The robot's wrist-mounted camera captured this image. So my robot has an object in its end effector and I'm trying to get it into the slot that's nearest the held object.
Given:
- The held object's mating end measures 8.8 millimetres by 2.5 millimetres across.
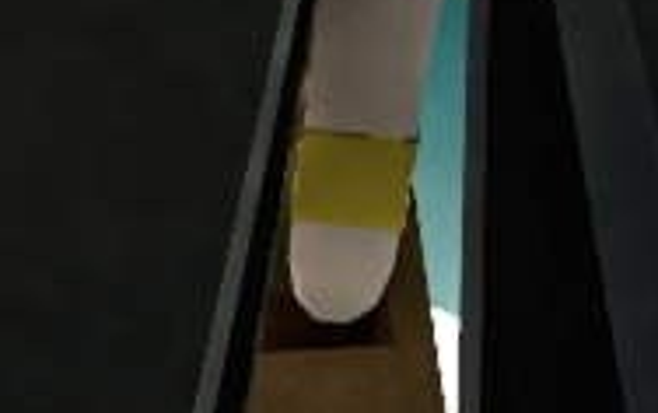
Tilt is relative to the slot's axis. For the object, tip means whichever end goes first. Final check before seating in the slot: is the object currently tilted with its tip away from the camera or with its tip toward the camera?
It is tilted with its tip 15° toward the camera.
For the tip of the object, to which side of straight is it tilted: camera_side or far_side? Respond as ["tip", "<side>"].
["tip", "camera_side"]
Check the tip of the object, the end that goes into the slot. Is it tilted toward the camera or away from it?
Toward the camera
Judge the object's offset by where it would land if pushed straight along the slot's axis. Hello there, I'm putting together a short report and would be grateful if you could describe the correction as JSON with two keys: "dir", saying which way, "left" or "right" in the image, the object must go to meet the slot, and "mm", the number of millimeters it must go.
{"dir": "left", "mm": 0.8}
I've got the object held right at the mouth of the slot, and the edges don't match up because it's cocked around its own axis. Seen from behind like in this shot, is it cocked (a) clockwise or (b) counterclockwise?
a
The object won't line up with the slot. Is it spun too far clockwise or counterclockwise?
It's spun 9° too far clockwise.
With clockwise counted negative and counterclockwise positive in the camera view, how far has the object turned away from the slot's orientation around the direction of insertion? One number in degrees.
-9°
